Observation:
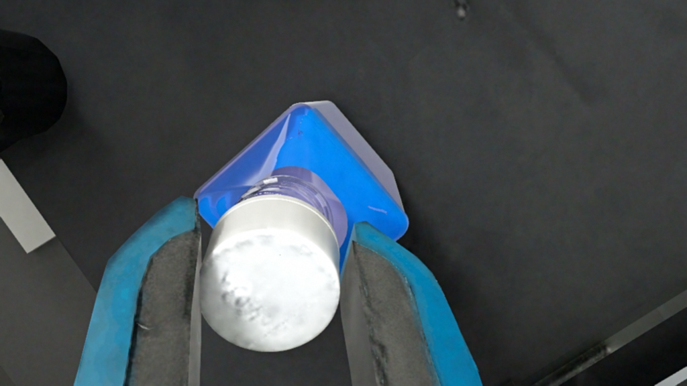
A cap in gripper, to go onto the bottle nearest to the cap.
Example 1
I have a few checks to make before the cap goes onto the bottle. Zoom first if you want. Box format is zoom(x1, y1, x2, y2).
zoom(130, 130, 370, 370)
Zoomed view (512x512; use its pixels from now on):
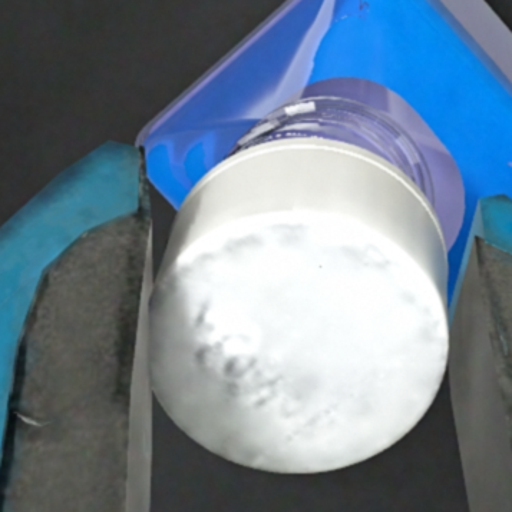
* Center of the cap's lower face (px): [308, 265]
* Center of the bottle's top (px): [302, 231]
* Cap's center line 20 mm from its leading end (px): [297, 338]
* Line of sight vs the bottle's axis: 19°
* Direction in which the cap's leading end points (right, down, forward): [-0.05, -0.36, 0.93]
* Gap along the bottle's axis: 16.8 mm
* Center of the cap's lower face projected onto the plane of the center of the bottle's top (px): [327, 233]
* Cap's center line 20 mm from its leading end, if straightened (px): [279, 312]
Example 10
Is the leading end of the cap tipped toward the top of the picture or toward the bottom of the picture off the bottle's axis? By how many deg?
Up, 11°
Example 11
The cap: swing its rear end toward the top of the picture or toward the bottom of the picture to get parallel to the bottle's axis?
Up
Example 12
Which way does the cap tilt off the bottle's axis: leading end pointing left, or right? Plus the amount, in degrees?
Left, 6°
